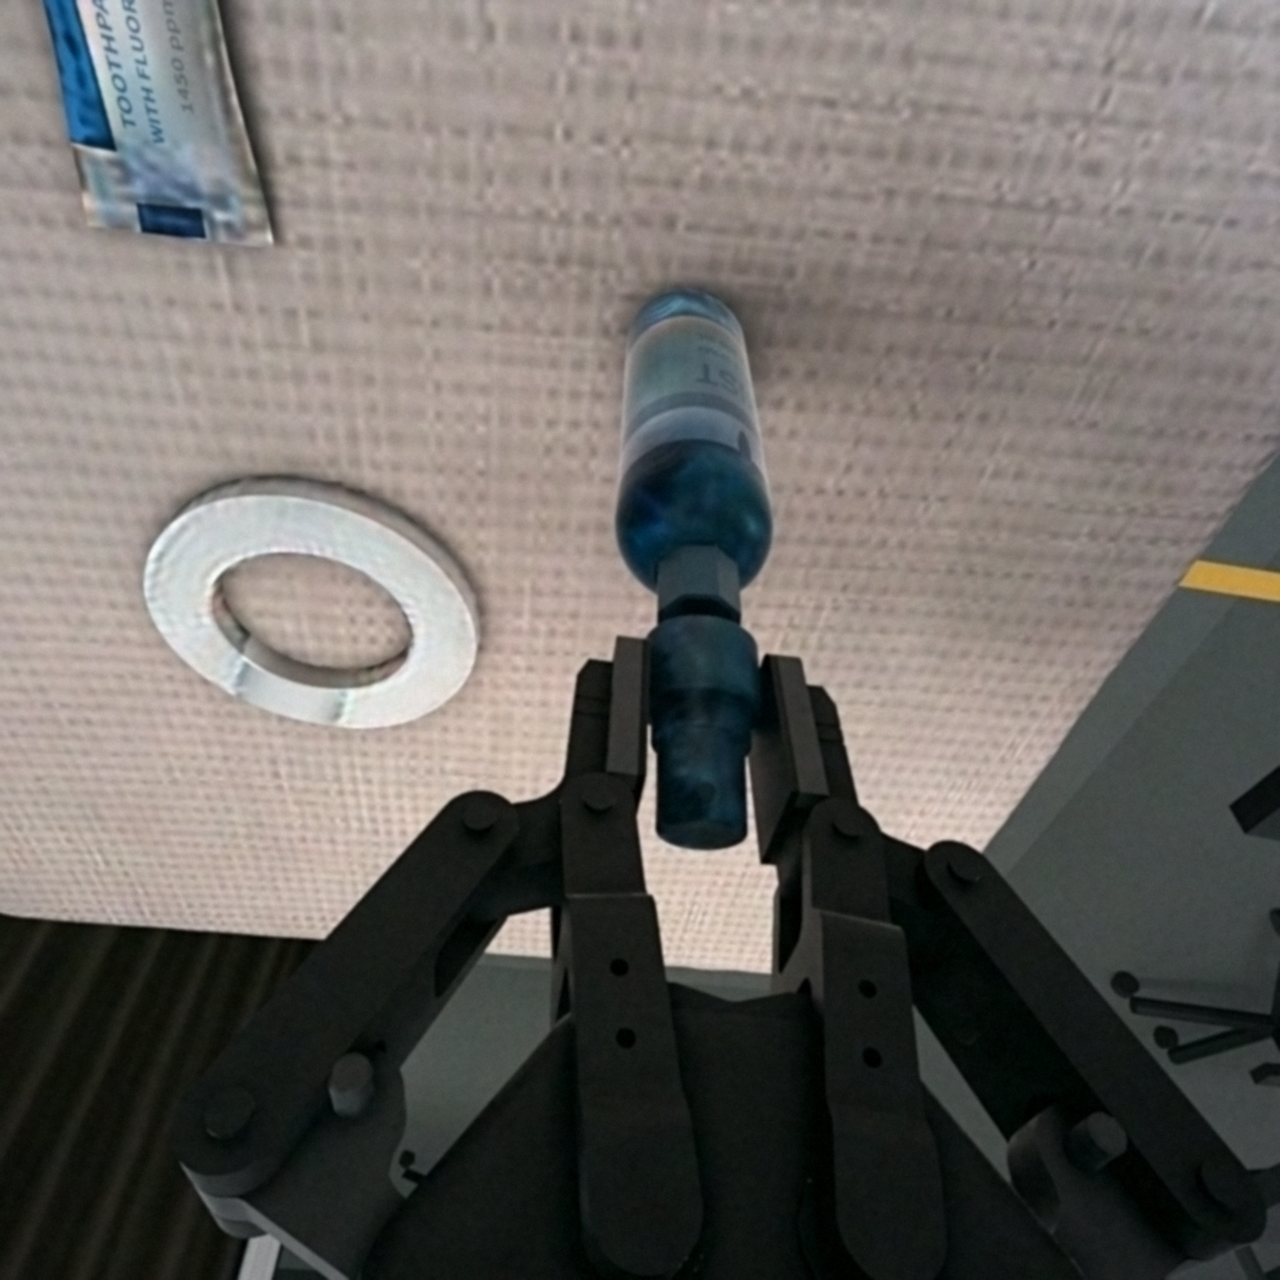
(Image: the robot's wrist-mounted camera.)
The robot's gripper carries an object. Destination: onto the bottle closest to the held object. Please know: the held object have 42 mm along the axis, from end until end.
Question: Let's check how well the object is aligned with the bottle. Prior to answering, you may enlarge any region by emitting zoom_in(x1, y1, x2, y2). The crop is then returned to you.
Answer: zoom_in(520, 570, 850, 900)
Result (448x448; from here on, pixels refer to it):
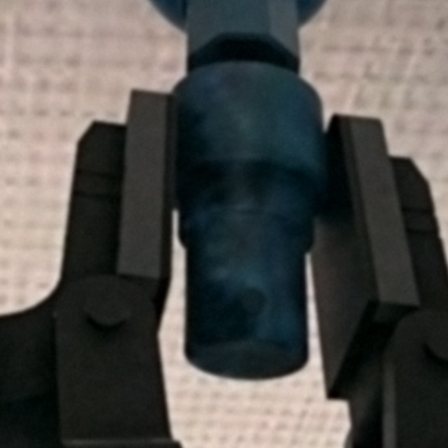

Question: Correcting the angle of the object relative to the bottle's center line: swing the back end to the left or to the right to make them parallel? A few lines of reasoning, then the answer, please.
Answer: Leading end at (245, 103)
30 mm back along its center line: (241, 280)
If it were straight, that would be at (251, 255)
The difference has a component of 11.9 px to the left
At about 7.2 px/mm, that's 11.9 / 7.2 = 1.7 mm
Its back end leans asin(1.7 / 30) = 3° that way, so its leading end points to the right
Answer: Right

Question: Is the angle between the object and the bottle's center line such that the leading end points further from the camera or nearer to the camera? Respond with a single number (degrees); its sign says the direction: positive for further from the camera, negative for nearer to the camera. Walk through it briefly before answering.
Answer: Leading end at (245, 103)
30 mm back along its center line: (241, 280)
If it were straight, that would be at (251, 255)
The difference has a component of 29.0 px further from the camera
At about 4.48 px/mm, that's 29.0 / 4.48 = 6.5 mm
Its back end leans asin(6.5 / 30) = 13° that way, so its leading end points nearer to the camera
Answer: -13

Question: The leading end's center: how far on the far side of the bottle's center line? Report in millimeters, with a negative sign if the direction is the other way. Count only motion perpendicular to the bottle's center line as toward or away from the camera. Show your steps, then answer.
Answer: Leading end at (245, 103), bottle at (242, 77)
Gap along the axis ≈ 3.6 mm
Pushed straight on, it lands at (244, 87)
Its miss has a component of 10.7 px further from the camera
Scale that way ≈ 4.66 px/mm
Offset = 10.7 / 4.66 = 2.3 mm
Answer: 2.3

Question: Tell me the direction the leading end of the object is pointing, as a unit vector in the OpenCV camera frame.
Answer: [0.06, -0.83, 0.56]

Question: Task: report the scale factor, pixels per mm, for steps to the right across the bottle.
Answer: 6.4
